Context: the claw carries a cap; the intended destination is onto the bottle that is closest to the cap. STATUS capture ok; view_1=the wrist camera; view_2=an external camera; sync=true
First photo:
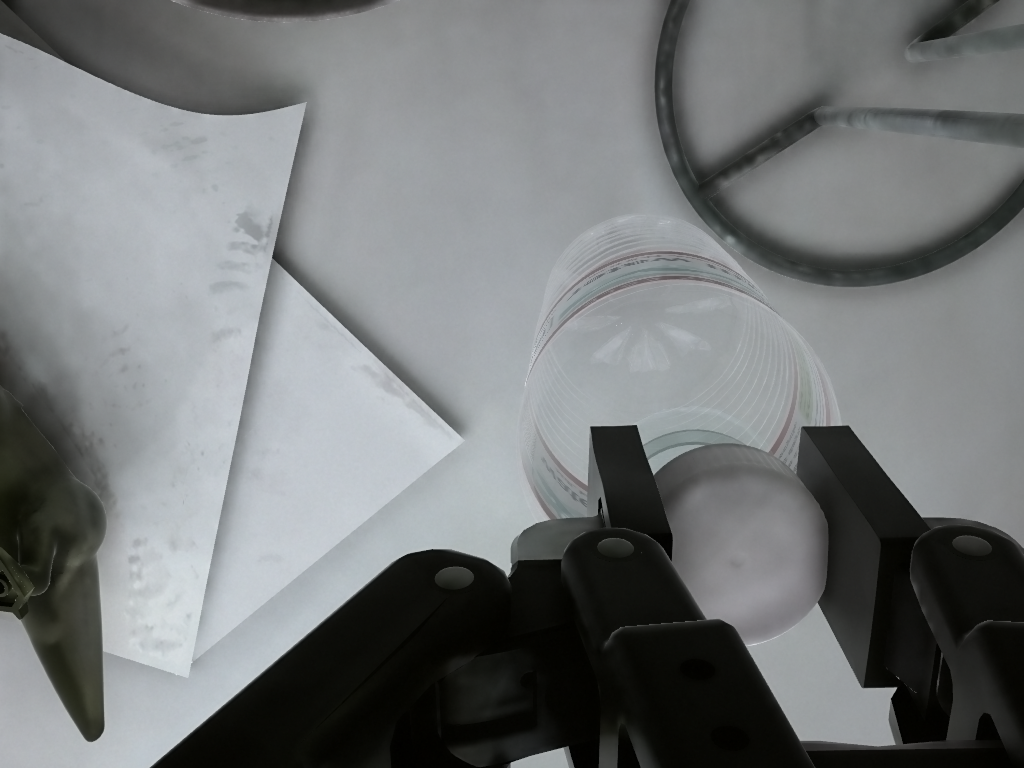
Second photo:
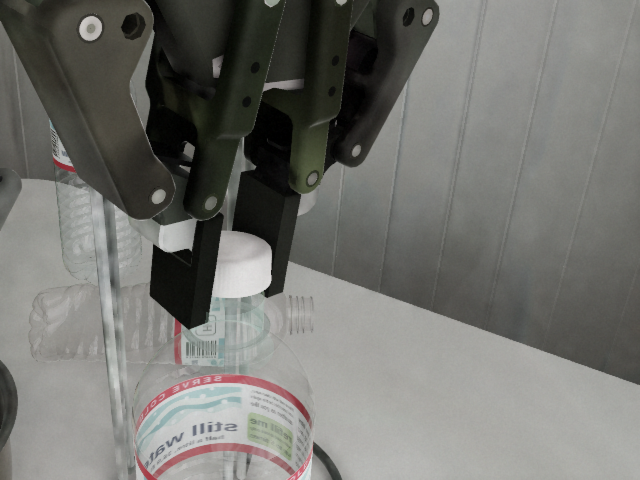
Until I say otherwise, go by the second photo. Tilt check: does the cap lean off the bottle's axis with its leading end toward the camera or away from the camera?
Toward
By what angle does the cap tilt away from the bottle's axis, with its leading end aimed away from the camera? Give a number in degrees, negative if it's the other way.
-5.2
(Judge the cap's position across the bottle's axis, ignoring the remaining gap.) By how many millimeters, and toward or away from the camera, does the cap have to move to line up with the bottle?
4.1 mm toward the camera.
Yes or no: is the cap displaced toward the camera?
No
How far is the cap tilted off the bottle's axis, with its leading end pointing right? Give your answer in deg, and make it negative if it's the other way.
-0.8
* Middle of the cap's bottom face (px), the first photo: (722, 533)
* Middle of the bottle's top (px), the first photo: (693, 515)
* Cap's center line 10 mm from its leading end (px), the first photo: (736, 557)
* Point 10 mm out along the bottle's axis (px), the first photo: (699, 539)
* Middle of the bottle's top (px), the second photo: (226, 323)
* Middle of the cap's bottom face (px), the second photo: (227, 278)
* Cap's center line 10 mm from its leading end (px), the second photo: (229, 249)
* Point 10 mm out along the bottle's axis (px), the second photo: (227, 297)
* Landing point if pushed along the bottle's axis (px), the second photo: (227, 316)
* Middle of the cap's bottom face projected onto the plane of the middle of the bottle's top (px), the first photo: (711, 497)
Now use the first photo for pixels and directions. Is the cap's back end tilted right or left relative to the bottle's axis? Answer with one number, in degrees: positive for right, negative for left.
+4.8
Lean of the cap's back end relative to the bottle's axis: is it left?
No
